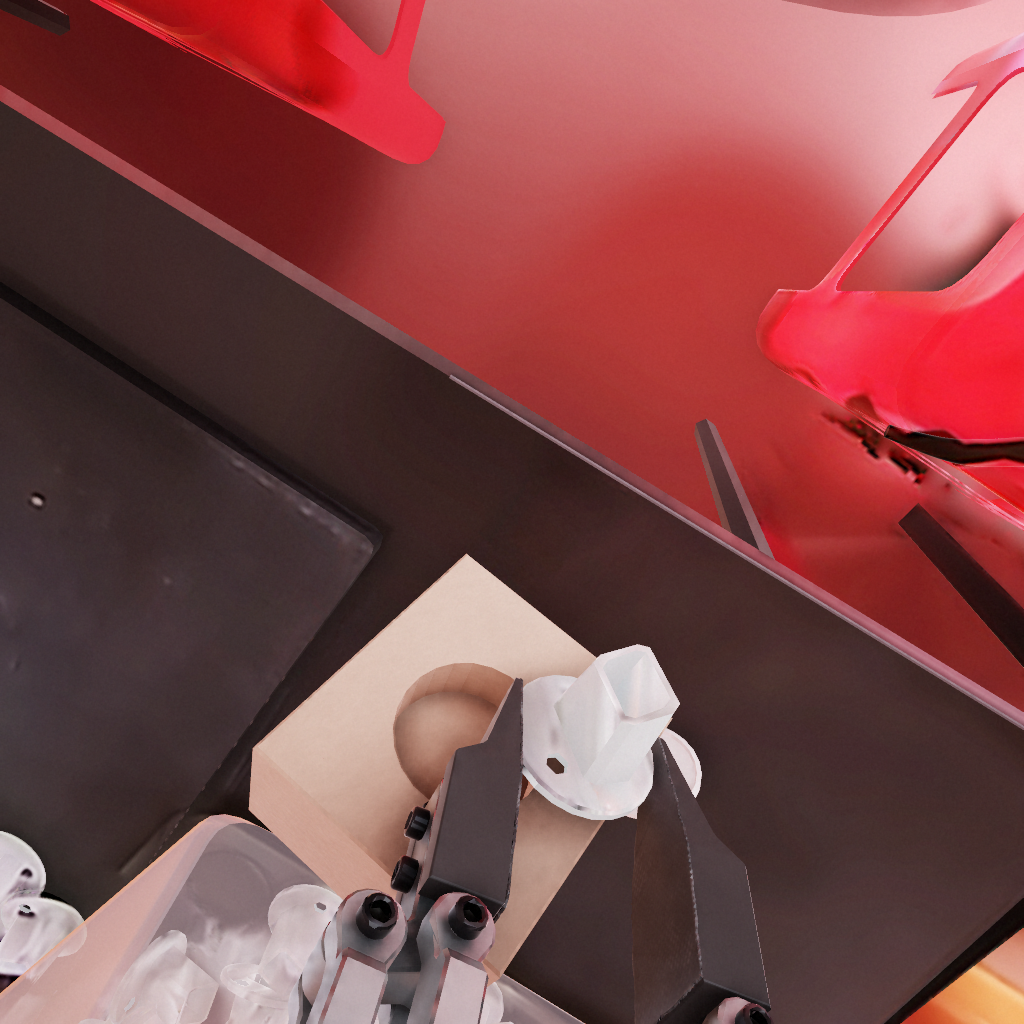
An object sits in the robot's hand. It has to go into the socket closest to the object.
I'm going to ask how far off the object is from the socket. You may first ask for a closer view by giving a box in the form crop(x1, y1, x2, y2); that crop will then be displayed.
crop(250, 454, 820, 1024)
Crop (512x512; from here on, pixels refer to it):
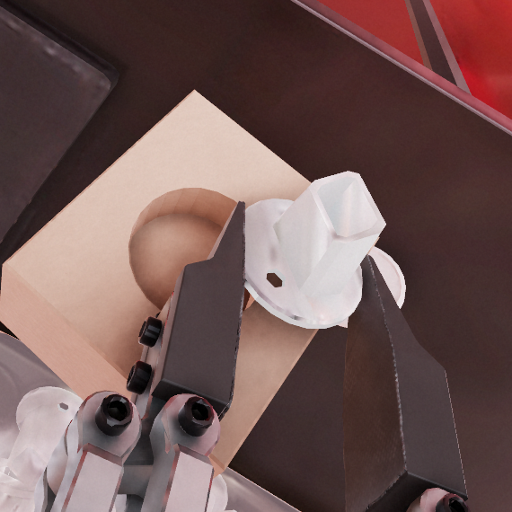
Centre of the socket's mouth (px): [199, 251]
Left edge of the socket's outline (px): [128, 243]
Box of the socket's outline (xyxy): [128, 187, 268, 324]
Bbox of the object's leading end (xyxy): [229, 203, 358, 329]
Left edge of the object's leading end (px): [229, 248]
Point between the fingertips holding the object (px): [299, 232]
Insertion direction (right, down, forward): [-0.26, 0.61, 0.75]
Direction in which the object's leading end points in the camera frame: [-0.40, 0.72, 0.57]
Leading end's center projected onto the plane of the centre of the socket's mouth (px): [284, 275]

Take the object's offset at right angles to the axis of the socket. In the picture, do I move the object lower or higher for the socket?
Move it higher in the picture.

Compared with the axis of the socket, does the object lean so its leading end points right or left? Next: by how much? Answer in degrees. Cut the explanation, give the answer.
8.4° left

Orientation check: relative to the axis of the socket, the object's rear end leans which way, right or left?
Right

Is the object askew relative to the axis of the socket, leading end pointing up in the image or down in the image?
Down

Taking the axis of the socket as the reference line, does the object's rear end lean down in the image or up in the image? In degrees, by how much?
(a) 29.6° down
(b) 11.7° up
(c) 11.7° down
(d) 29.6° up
b
